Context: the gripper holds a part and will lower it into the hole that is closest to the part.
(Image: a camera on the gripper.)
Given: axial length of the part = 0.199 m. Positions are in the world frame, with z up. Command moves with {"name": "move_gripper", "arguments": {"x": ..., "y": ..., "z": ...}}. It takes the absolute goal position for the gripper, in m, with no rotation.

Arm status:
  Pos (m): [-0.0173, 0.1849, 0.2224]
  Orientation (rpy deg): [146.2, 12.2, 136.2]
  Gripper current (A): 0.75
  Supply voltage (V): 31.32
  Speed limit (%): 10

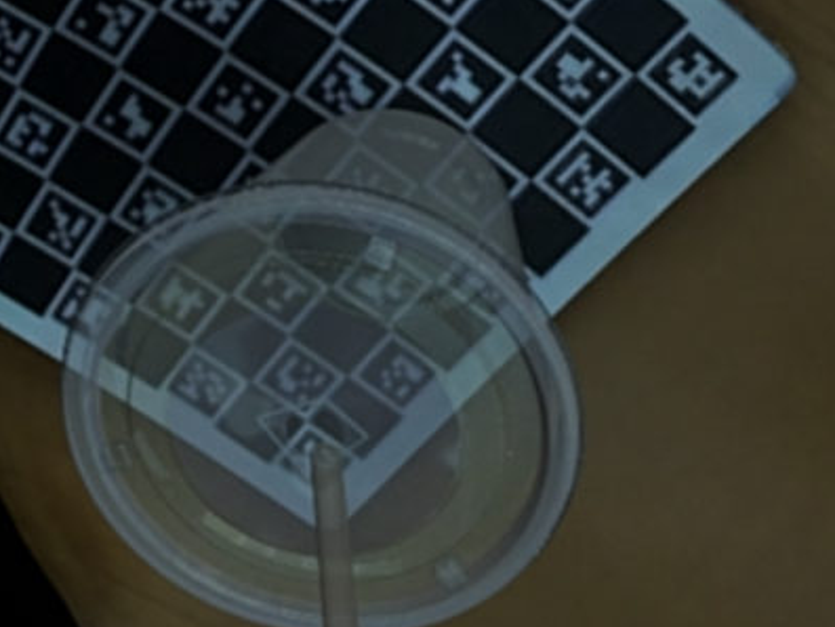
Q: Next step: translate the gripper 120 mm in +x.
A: {"name": "move_gripper", "arguments": {"x": 0.1027, "y": 0.1849, "z": 0.2224}}
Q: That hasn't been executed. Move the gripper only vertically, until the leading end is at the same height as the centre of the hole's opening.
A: {"name": "move_gripper", "arguments": {"x": -0.0173, "y": 0.1849, "z": 0.2196}}
